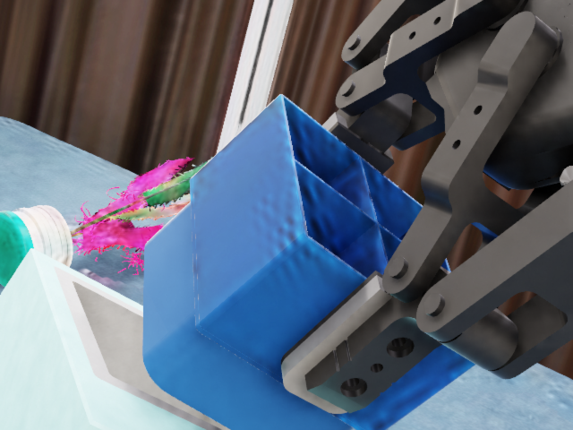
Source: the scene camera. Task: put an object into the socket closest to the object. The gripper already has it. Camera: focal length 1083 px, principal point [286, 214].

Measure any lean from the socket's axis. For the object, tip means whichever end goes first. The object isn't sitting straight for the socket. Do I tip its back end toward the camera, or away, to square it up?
Away
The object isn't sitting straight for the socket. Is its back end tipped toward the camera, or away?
Toward
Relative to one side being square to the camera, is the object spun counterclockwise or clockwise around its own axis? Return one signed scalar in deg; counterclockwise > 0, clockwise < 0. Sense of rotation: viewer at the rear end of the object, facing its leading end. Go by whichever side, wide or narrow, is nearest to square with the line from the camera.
+34.5
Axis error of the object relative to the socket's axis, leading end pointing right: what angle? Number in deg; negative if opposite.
-13.7
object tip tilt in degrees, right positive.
-13.7
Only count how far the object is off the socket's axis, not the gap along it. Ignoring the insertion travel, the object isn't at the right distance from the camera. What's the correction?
Move it farther from the camera.
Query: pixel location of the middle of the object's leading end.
[224, 350]
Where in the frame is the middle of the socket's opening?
[182, 370]
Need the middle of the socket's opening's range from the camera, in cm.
32.6 cm
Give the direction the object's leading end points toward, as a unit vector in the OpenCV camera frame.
[-0.70, 0.61, 0.38]
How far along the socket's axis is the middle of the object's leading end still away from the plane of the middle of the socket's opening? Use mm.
15 mm
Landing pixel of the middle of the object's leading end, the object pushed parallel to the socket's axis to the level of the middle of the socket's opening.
[195, 393]
